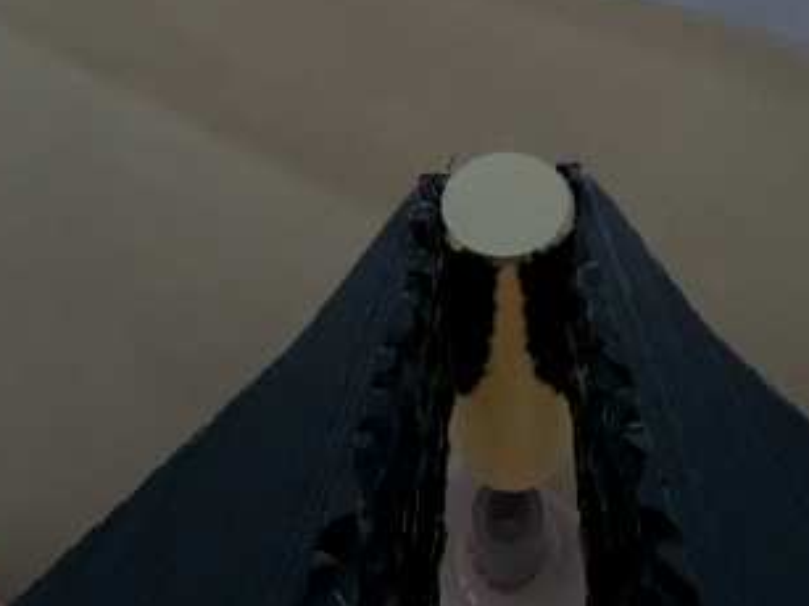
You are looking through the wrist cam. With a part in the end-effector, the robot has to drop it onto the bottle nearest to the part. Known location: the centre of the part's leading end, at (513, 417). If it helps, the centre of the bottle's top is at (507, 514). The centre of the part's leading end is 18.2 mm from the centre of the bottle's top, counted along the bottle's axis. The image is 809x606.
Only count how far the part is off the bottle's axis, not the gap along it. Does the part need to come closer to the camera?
Yes.

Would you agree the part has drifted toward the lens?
No

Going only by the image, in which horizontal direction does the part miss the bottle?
Rightward

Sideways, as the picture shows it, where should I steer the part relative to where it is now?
Further left

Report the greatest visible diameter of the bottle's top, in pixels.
91 px

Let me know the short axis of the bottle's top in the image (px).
75 px

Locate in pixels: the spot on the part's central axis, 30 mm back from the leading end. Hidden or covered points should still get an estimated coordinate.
(507, 261)

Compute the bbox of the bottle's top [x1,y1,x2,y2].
[469, 470, 545, 561]

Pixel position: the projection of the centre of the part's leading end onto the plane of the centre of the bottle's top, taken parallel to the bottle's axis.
(514, 490)

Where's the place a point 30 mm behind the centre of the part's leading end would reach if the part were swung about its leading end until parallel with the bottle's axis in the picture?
(511, 263)
